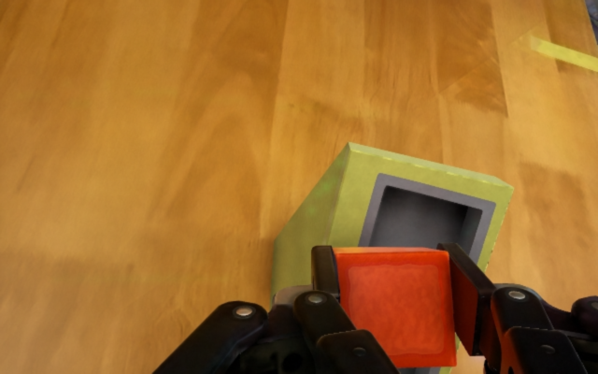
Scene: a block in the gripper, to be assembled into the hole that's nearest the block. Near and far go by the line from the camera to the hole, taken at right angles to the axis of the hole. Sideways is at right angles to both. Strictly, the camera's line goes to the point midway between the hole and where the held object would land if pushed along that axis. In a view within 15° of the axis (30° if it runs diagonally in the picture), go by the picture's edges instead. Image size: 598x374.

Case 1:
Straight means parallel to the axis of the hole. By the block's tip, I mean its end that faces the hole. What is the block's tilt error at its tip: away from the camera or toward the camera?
The tip is off by 15° away from the camera.

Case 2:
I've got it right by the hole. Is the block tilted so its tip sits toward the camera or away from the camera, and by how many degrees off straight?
Tip away from the camera, 15°

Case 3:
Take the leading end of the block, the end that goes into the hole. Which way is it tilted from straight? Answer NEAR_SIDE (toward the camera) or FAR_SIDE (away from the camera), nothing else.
FAR_SIDE

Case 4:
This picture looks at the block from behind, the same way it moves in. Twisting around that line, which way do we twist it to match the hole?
Clockwise.

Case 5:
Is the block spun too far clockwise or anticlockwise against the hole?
anticlockwise

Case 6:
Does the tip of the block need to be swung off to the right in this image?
Yes.

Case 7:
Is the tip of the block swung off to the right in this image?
No.

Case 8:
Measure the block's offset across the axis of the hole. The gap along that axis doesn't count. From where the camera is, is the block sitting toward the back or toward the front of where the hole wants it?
back

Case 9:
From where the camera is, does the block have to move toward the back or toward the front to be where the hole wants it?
front

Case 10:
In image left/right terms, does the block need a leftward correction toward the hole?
No
